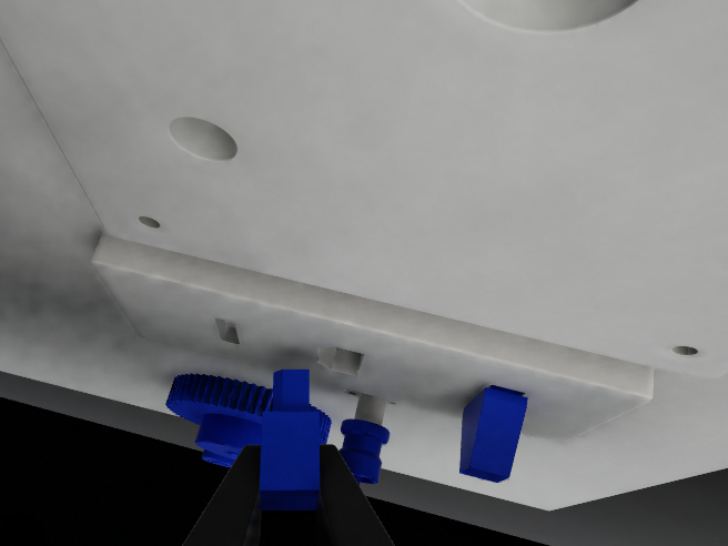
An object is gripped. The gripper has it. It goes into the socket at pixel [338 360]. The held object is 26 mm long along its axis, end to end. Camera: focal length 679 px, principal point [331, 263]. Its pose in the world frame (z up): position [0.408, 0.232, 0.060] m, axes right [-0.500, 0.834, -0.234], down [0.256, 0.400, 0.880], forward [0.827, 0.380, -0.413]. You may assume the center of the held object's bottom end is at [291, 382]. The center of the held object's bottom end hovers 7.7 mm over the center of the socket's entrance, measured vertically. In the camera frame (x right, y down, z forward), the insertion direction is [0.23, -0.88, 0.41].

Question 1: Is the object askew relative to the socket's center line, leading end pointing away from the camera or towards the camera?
Away
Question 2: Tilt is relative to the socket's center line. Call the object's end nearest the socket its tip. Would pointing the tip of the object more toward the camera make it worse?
No
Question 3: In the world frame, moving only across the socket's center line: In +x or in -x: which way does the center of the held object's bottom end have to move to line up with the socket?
-x
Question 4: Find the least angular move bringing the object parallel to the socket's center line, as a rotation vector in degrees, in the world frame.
[10, 12, 0]
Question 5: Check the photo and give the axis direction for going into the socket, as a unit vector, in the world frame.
[0.00, 0.00, -1.00]
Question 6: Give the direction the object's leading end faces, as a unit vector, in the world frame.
[0.21, -0.17, -0.96]
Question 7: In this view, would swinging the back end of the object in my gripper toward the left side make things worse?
No
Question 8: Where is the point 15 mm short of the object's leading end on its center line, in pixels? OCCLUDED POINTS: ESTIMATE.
[289, 447]
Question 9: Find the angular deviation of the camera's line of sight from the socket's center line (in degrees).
73
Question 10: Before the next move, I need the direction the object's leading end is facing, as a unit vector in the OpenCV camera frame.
[-0.02, -0.86, 0.51]
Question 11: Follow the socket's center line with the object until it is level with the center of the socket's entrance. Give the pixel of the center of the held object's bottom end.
[299, 351]
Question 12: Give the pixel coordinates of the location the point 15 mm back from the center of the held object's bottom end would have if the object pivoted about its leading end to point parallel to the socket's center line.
[273, 447]
